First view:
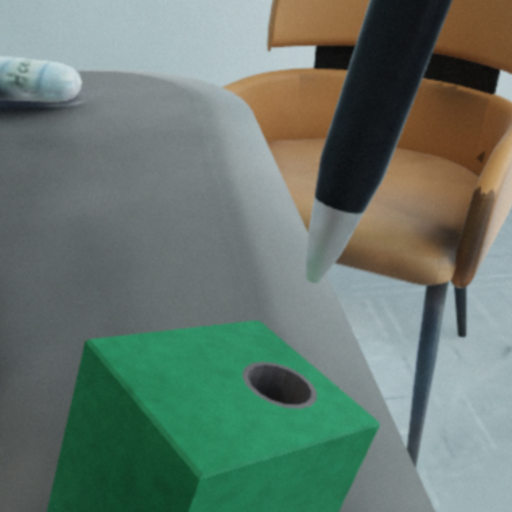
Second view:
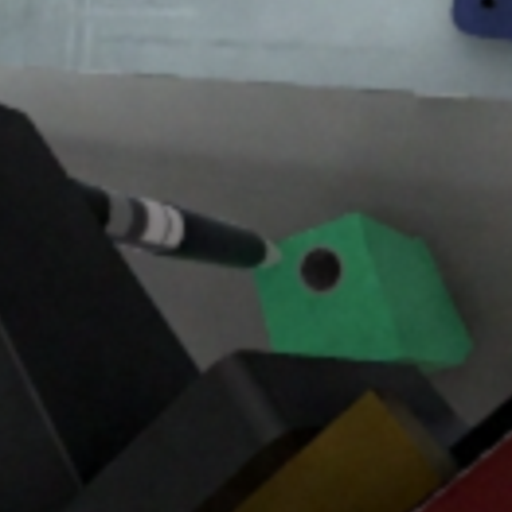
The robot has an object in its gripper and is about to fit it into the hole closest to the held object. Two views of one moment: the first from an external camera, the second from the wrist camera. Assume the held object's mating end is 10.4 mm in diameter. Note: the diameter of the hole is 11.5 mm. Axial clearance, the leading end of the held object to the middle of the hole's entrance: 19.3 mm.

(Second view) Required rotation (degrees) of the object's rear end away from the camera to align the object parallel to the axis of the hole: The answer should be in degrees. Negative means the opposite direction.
1

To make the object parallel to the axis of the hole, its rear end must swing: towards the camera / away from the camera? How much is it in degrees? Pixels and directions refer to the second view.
Away, 1°

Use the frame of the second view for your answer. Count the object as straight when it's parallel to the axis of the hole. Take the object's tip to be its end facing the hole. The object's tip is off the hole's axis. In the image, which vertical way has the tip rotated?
Up

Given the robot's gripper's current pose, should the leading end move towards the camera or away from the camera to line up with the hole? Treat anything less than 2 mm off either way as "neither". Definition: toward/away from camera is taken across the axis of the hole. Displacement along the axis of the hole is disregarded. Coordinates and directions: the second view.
Towards
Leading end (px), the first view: (312, 280)
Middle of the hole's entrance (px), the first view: (279, 384)
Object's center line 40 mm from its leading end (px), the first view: (399, 32)
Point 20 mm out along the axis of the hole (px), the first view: (318, 284)
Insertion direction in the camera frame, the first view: [-0.28, 0.86, 0.42]
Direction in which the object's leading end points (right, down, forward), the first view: [-0.25, 0.86, 0.44]
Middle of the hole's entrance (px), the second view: (320, 269)
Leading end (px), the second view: (278, 256)
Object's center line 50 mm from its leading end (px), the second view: (169, 231)
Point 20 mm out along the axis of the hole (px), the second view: (288, 259)
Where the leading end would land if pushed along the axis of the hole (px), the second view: (310, 266)
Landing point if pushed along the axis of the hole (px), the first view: (277, 373)

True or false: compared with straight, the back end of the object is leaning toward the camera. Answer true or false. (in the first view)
true

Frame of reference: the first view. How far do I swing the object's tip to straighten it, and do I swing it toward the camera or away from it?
2°, toward the camera
